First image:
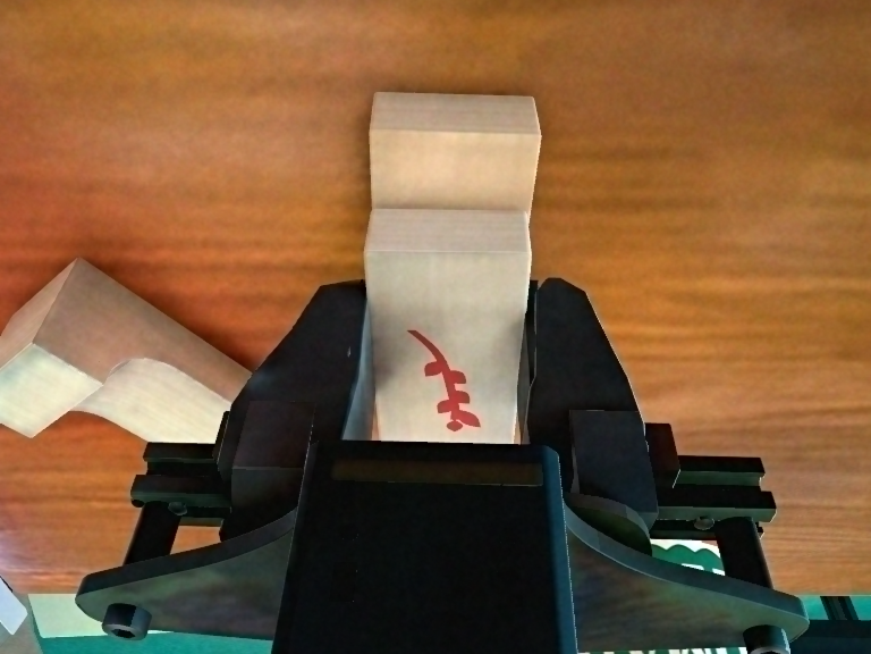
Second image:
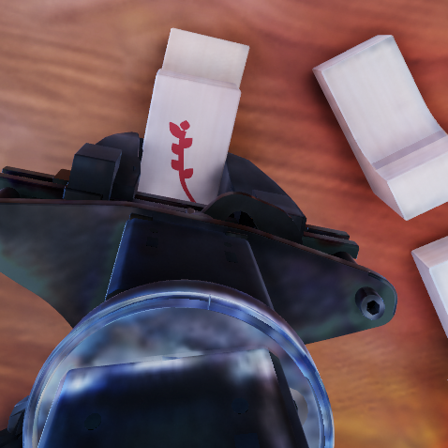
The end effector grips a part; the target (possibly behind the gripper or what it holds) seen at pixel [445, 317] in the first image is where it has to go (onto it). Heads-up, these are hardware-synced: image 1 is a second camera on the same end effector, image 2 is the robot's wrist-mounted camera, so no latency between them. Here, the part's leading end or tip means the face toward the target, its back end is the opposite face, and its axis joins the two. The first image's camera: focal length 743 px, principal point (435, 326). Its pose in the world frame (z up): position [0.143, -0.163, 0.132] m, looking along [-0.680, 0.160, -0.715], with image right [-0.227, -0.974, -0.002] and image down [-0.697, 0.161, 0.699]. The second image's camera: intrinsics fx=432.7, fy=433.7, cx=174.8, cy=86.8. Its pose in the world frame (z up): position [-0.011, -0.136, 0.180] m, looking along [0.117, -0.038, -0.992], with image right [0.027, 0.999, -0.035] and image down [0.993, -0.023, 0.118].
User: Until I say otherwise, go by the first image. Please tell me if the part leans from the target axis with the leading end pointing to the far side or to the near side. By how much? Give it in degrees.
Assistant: 3.2° to the far side

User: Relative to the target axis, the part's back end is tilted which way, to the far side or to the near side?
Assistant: Near side

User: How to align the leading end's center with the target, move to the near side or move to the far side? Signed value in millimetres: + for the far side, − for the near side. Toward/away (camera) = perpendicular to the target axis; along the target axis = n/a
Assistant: 0.2

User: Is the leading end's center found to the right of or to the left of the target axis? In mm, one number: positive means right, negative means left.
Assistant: 0.4

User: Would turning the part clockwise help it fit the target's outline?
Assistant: Yes.

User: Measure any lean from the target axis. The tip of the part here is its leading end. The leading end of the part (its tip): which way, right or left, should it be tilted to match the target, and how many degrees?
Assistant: Left, 1.6°

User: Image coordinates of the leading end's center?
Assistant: (447, 329)

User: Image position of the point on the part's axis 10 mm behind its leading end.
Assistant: (446, 361)

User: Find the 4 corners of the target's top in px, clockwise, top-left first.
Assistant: (366, 128), (544, 133), (498, 444), (379, 441)

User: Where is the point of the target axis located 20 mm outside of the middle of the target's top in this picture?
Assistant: (446, 386)

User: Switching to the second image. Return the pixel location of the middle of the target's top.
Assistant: (183, 149)

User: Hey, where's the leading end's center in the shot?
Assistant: (181, 152)

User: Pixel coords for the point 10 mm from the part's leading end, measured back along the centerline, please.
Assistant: (181, 162)

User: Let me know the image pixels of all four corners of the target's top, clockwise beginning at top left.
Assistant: (170, 26), (251, 45), (194, 265), (119, 247)

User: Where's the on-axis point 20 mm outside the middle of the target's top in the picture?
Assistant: (182, 164)

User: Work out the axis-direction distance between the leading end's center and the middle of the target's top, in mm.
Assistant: 4.0

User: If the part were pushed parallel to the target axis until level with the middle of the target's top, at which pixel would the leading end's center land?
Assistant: (182, 150)

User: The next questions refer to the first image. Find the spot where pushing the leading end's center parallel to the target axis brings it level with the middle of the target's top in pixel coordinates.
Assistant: (447, 316)

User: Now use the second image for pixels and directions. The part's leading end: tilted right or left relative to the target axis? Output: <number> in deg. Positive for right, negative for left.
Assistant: -1.3
